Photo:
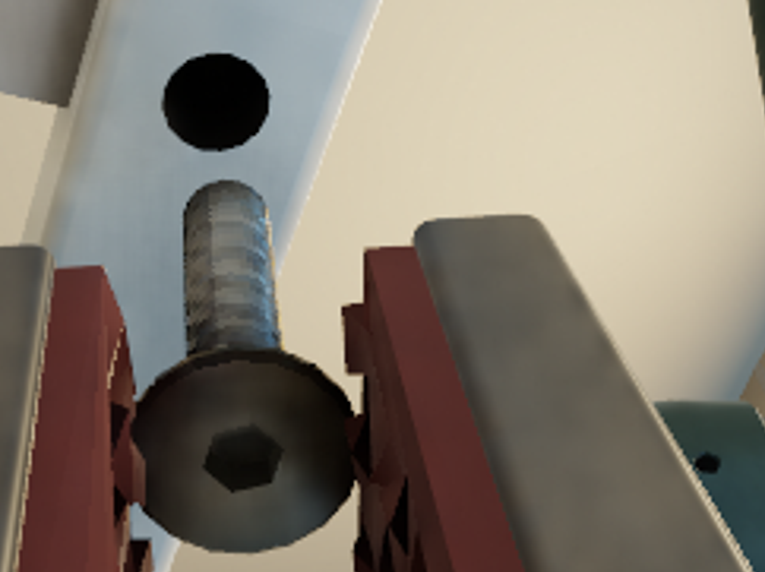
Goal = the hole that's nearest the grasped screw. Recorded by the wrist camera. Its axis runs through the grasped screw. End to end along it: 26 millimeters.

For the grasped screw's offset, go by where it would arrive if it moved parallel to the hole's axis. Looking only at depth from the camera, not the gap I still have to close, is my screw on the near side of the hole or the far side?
It's on the far side.

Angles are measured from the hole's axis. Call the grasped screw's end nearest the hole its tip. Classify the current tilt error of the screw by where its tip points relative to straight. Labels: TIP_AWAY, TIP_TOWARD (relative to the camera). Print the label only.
TIP_AWAY
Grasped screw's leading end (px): (225, 215)
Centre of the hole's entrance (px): (216, 102)
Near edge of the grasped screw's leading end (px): (221, 175)
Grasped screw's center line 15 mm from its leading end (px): (234, 340)
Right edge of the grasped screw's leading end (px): (268, 211)
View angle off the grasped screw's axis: 23.9°
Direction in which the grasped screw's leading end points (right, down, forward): [-0.03, -0.48, 0.88]
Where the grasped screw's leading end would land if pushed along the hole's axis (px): (218, 143)
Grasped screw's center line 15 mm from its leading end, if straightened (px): (240, 367)
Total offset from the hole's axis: 0.0027 m
